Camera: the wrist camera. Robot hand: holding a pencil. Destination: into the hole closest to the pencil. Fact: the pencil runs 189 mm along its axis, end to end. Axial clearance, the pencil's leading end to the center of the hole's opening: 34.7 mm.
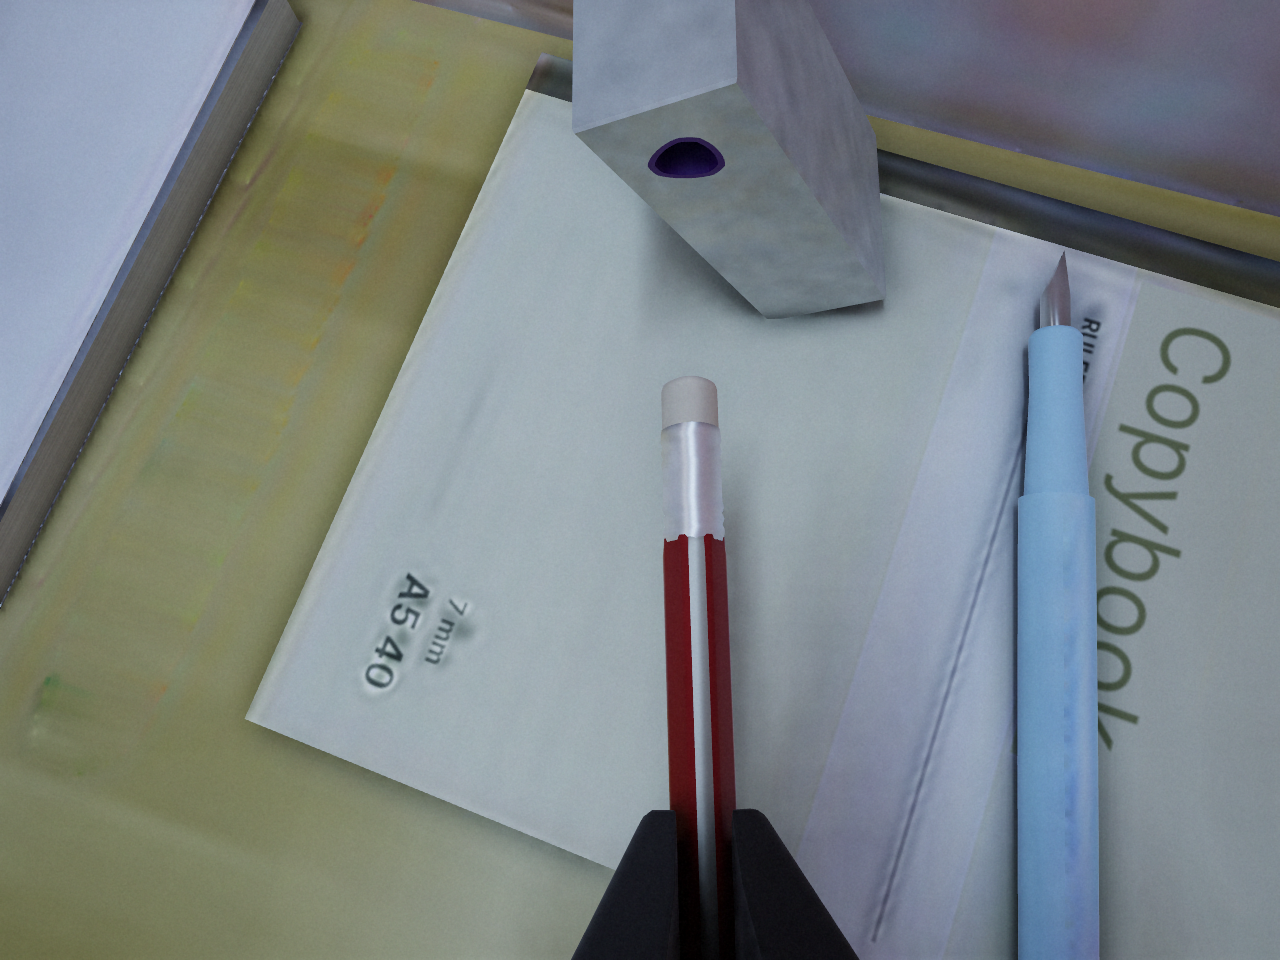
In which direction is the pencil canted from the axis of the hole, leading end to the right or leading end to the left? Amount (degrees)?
1° left
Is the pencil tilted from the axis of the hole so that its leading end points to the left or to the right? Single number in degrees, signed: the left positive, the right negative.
1
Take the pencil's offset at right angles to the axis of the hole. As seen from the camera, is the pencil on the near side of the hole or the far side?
near
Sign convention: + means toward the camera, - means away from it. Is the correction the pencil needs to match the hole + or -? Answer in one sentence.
The correction is -.
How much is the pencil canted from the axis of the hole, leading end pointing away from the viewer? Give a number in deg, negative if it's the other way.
-1
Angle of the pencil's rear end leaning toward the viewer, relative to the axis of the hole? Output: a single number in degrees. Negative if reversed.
-1
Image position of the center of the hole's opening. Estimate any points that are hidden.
(686, 160)
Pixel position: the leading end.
(689, 382)
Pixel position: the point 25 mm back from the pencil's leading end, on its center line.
(696, 592)
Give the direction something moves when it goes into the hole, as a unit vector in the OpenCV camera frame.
[-0.01, -0.98, 0.22]
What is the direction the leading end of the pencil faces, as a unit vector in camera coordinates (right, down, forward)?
[-0.02, -0.98, 0.20]
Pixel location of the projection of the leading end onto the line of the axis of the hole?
(691, 404)
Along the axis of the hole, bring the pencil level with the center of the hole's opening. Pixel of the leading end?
(684, 122)
